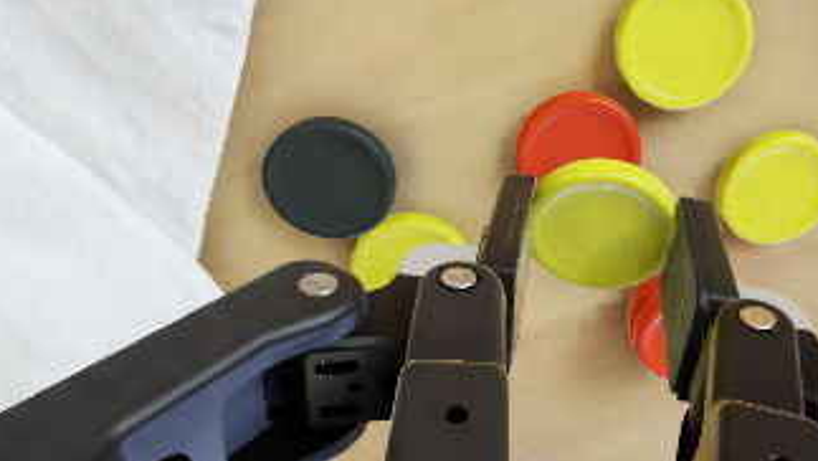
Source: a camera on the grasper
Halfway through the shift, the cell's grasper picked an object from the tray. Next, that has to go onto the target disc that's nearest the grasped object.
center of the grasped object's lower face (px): [601, 219]
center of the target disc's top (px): [579, 159]
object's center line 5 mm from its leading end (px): [600, 235]
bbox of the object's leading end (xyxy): [526, 156, 679, 273]
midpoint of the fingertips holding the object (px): [600, 225]
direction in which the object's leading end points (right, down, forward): [0.10, -0.67, 0.74]
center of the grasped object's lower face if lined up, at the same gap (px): [598, 220]
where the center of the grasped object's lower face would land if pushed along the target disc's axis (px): [582, 157]
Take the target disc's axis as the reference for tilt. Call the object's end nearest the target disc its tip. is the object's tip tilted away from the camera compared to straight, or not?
no
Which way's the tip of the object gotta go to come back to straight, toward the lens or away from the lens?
Away
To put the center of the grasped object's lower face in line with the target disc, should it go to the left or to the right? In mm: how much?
0.8 mm left
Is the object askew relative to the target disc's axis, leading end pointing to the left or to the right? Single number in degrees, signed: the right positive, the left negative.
+14
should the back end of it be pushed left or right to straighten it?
right
